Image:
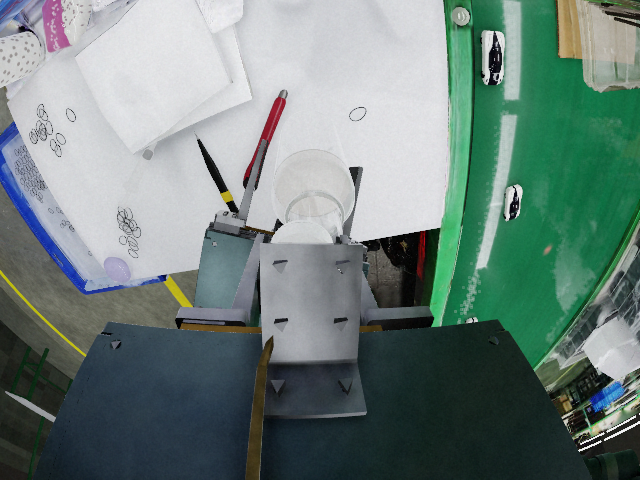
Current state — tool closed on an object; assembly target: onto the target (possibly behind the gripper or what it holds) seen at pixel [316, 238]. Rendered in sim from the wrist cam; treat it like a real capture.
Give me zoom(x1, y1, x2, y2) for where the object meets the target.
zoom(240, 190, 380, 330)
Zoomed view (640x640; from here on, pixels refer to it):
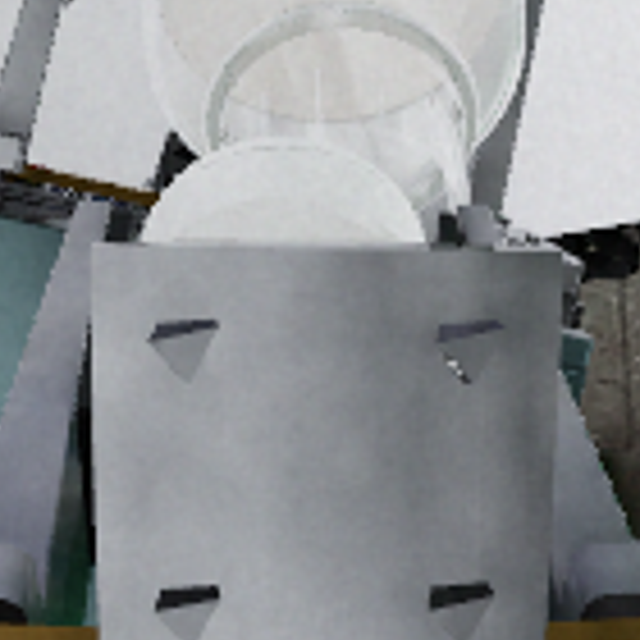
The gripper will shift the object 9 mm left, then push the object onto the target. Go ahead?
No. That move goes the wrong way. Swing the object's rear end 13° farther from the camera, pivoting on its leading end. Move the object 9 mm right. Then guide it straight on.
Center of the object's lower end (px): [281, 267]
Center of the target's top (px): [349, 221]
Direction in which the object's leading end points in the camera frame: [-0.07, -0.46, 0.89]
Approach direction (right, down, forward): [-0.06, -0.65, 0.76]
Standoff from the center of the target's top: 7 mm
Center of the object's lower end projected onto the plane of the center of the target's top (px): [281, 234]
